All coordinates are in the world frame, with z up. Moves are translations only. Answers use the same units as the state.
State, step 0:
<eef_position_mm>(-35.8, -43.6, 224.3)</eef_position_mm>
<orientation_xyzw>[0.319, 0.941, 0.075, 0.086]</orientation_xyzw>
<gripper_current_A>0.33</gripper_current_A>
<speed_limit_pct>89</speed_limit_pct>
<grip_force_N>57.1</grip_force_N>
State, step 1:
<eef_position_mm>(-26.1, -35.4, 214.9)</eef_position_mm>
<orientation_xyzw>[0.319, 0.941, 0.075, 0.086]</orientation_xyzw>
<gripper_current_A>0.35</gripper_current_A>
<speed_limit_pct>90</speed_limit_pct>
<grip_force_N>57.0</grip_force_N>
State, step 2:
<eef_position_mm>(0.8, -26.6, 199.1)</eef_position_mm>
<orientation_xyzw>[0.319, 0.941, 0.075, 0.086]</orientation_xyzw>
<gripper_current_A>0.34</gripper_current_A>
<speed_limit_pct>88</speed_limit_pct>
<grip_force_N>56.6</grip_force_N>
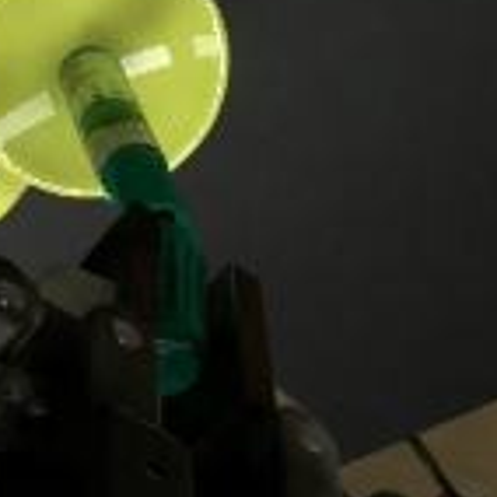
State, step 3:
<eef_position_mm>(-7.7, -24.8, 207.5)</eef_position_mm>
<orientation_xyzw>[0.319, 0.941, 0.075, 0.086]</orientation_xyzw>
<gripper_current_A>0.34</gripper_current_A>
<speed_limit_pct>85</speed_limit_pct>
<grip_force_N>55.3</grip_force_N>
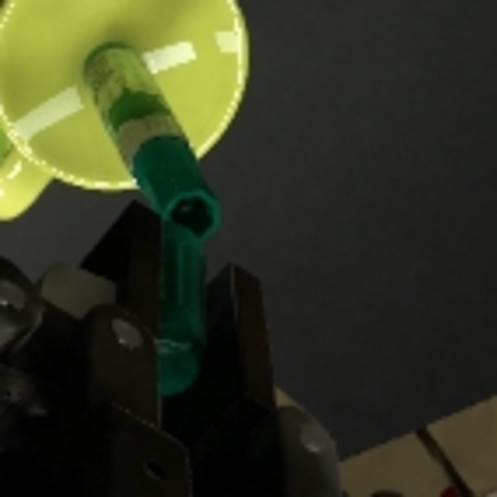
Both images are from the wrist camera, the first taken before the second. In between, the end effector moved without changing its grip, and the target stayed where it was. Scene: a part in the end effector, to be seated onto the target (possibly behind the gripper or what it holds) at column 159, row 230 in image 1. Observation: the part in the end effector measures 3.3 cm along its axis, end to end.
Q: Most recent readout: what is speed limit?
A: 85%

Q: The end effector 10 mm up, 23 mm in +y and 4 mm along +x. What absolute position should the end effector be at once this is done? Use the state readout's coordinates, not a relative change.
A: (-3.7, -1.8, 217.5)
